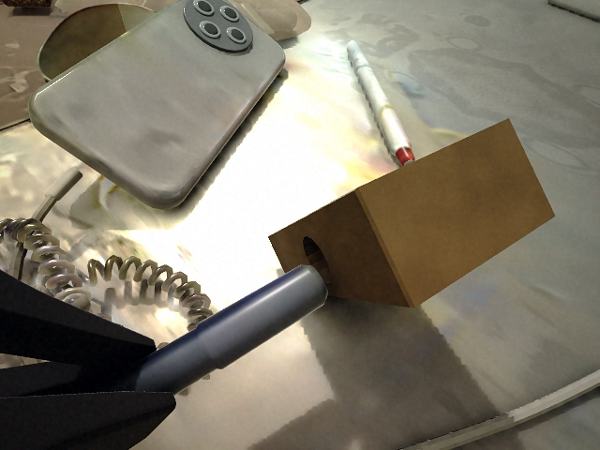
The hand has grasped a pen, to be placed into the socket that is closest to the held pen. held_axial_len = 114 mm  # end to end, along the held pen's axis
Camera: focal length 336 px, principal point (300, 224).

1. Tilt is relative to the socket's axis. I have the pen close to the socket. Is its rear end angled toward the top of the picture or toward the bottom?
Bottom
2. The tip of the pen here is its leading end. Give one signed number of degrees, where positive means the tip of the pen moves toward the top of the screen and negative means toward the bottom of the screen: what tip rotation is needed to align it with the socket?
-2.4
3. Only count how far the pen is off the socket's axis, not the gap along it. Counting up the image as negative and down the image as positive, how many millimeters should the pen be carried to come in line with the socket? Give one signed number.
-5.6 mm
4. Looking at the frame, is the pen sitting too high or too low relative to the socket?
Too low
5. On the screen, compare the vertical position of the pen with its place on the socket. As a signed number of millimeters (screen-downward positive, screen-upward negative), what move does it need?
-5.6 mm
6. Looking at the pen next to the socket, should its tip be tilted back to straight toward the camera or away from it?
Its tip should be tilted back away from the camera.
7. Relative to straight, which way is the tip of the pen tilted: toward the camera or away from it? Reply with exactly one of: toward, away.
toward
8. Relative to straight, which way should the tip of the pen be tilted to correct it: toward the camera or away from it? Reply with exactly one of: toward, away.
away
